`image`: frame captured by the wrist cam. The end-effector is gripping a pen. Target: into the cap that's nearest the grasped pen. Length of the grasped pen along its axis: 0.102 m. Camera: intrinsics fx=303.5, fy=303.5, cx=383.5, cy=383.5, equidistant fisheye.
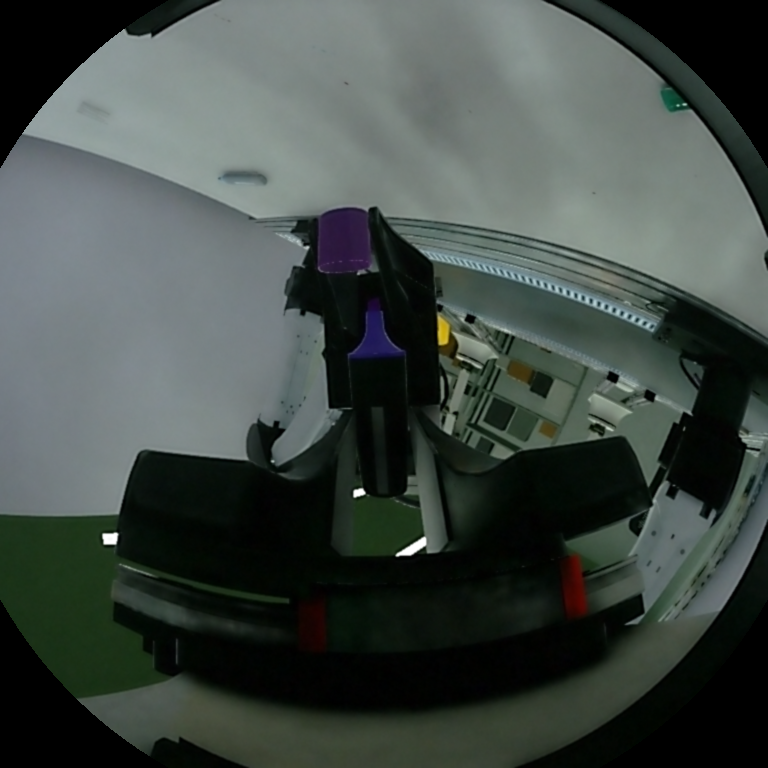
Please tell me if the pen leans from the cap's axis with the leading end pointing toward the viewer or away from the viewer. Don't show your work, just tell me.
Toward

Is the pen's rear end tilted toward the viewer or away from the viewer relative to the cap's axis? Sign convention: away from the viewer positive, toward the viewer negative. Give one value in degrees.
8

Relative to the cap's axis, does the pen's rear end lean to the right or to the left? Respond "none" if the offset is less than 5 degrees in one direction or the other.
none
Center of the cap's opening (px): (344, 266)
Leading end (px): (373, 297)
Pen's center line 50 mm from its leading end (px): (379, 401)
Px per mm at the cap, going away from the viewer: 0.7
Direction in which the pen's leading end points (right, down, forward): [-0.05, -0.98, -0.17]
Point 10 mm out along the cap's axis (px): (345, 285)
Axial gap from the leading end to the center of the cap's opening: 18 mm
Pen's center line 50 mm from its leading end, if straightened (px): (379, 403)
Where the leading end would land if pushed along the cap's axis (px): (372, 262)
